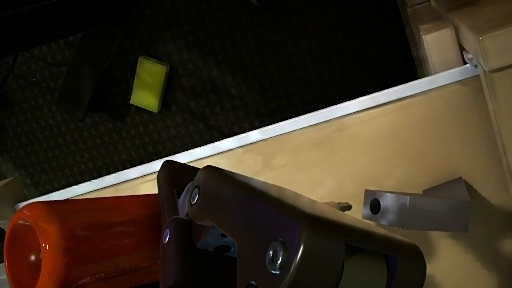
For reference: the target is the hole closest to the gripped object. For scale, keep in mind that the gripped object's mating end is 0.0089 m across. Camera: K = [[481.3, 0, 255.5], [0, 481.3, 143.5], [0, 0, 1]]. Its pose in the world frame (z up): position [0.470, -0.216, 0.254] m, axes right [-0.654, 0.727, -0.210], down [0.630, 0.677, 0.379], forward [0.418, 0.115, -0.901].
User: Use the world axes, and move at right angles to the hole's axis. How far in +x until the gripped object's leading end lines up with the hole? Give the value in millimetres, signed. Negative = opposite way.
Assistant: -6

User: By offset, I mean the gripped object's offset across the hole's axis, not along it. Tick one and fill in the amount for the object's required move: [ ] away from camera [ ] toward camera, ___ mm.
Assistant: Toward camera, 8 mm

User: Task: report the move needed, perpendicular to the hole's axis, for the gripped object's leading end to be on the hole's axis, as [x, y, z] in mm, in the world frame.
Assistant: [-5.8, 0.7, 4.8]

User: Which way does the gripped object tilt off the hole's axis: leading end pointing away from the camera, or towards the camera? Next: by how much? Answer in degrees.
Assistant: 26.0 deg away

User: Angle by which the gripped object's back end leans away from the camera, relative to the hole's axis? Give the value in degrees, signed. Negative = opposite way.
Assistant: -26.0

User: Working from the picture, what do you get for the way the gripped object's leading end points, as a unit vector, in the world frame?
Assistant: [-0.06, 0.56, -0.83]

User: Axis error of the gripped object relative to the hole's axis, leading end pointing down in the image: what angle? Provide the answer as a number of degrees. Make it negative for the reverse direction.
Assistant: -5.8

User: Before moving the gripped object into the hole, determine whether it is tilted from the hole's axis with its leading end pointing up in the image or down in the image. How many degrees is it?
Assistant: 5.8 deg up

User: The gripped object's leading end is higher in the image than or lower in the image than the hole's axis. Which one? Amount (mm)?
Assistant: 1 mm lower

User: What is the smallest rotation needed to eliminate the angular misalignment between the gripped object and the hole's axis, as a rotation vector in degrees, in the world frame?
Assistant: [20, 15, 9]
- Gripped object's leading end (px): (351, 206)
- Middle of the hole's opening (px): (375, 206)
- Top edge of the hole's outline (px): (375, 197)
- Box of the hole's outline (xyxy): [369, 197, 380, 215]
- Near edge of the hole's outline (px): (380, 206)
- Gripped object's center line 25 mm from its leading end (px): (329, 209)
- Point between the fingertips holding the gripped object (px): (166, 211)
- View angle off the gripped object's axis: 27.8 deg
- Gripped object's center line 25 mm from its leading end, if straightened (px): (314, 203)
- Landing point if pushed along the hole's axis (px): (366, 207)
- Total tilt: 26.6 deg
